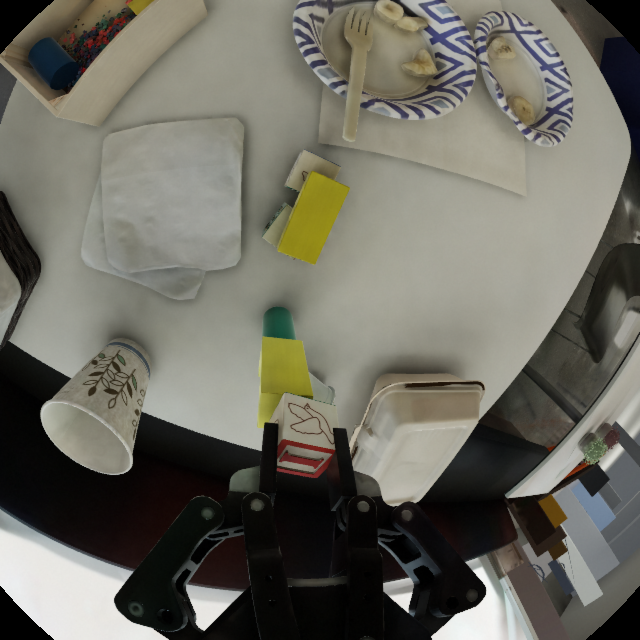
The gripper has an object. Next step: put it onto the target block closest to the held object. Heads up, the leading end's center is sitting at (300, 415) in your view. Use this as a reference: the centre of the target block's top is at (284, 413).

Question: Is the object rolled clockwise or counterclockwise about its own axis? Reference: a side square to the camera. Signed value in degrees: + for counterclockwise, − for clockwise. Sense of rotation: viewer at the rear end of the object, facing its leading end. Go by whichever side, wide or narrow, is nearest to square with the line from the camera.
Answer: -22

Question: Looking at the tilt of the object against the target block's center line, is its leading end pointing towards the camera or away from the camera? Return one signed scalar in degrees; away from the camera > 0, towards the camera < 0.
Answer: -4

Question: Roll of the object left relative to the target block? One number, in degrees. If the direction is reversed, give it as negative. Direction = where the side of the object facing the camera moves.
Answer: -12

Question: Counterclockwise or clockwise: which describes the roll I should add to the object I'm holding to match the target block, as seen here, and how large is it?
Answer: Counterclockwise, 12°.

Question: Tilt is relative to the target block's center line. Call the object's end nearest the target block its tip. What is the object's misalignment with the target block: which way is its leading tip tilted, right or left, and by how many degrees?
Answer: Right, 6 degrees

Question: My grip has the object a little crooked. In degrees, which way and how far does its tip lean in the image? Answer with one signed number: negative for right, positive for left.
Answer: -6°

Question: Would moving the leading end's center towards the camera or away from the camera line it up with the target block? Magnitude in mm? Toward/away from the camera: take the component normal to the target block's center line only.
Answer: away, 2 mm

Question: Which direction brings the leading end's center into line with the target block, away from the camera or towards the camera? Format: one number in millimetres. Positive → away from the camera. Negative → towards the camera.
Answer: 2

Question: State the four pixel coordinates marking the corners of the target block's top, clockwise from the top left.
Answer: (260, 392), (314, 395), (305, 430), (256, 428)

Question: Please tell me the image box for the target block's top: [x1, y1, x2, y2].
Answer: [256, 392, 314, 430]

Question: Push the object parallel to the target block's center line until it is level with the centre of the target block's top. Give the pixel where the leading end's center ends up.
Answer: (299, 409)

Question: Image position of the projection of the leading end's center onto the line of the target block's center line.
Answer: (284, 419)
